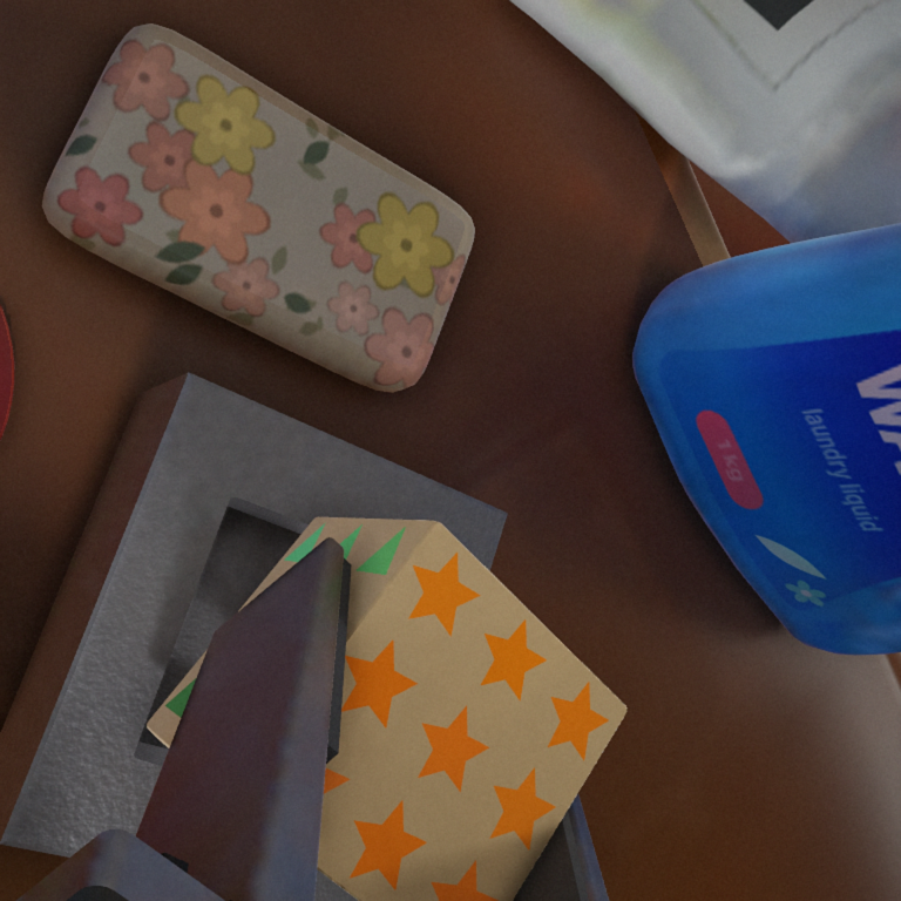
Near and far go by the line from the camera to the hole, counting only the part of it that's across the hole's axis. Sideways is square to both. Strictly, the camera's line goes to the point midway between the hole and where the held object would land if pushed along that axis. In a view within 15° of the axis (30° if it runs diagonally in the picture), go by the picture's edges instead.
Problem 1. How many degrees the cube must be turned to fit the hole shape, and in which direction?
21° counterclockwise

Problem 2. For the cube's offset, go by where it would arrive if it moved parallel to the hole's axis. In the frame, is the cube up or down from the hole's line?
It's down from the line in the frame.

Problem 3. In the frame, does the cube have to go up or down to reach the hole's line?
It has to go up in the frame.
